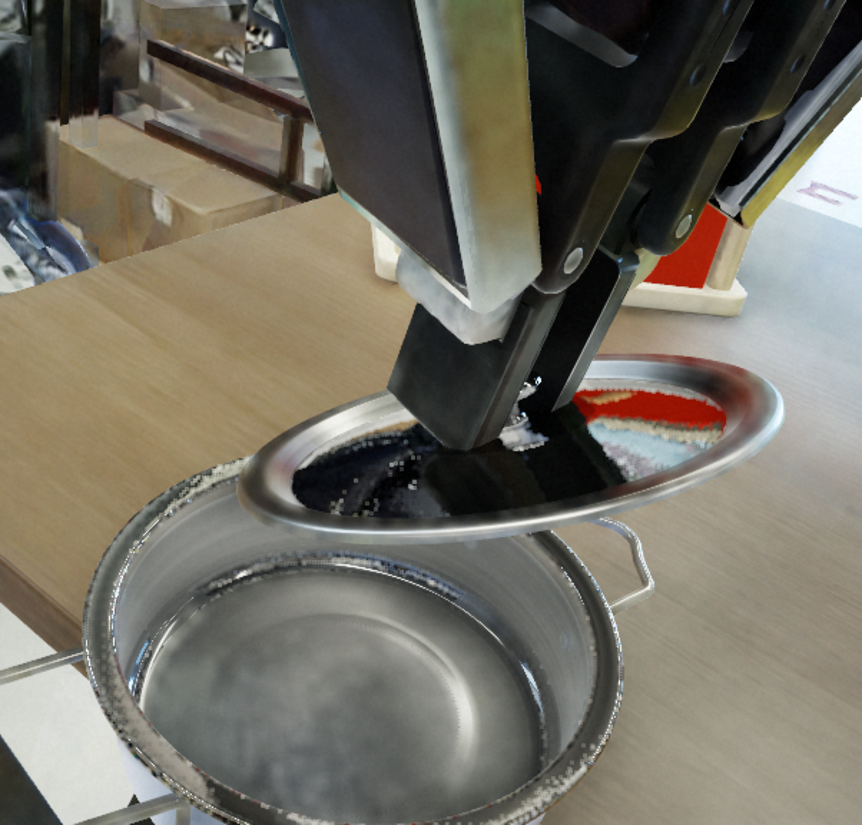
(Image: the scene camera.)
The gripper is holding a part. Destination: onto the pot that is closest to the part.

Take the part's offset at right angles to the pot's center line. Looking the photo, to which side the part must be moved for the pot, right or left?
Left
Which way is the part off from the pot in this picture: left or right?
right
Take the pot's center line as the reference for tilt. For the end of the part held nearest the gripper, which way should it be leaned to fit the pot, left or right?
right
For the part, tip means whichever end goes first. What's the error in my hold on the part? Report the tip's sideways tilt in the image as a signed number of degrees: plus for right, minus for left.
22°
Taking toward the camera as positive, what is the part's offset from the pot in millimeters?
-19.2 mm
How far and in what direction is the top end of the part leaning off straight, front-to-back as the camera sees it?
16° away from the camera
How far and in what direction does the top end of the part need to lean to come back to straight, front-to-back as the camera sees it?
16° toward the camera
